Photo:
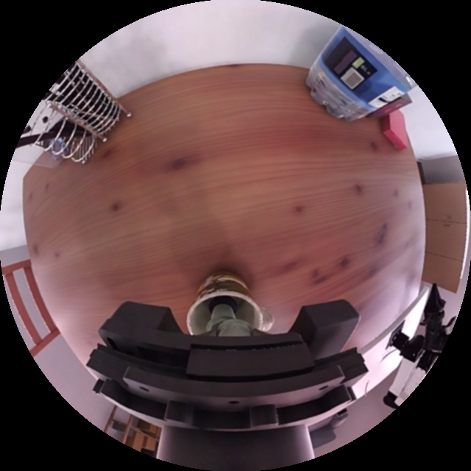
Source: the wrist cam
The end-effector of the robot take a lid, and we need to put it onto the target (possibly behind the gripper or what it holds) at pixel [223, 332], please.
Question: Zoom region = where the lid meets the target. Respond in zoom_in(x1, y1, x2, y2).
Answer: zoom_in(190, 290, 290, 390)
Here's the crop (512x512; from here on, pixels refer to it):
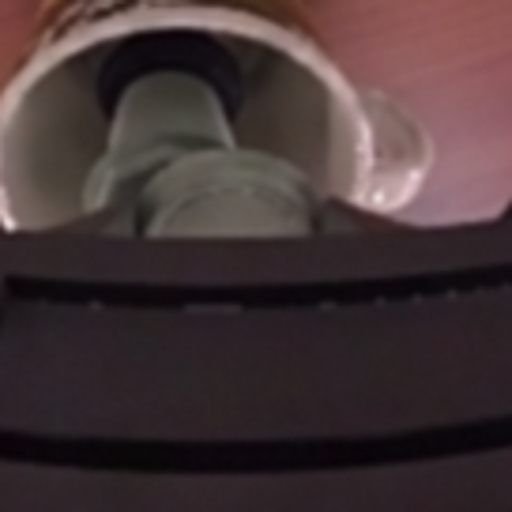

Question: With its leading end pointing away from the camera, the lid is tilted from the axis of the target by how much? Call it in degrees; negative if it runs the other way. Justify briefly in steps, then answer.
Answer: If it were straight, the lid would be seen about 42° from end-on
It's seen about 32° from end-on
Its rear end leans 42 - 32 = 10° closer to the camera, so its leading end points farther from the camera
Answer: 10

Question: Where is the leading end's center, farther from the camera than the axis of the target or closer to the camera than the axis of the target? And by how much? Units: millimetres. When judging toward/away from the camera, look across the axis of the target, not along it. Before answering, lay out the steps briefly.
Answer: Leading end at [229, 229], target at [174, 215]
Gap along the axis ≈ 7.9 mm
Pushed straight on, it lands at [226, 204]
Its miss has a component of 7.8 px closer to the camera
Scale that way ≈ 3.73 px/mm
Offset = 7.8 / 3.73 = 2.1 mm
Answer: closer, 2.1 mm

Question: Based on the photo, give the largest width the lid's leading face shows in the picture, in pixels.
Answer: 194 px

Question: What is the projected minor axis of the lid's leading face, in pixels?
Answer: 154 px

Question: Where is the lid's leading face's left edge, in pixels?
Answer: [132, 232]

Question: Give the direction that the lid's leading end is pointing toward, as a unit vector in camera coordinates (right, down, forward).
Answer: [-0.02, 0.05, 1.00]

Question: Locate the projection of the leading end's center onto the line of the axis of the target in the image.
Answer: [175, 241]

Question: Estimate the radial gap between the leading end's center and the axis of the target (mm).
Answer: 10.5 mm
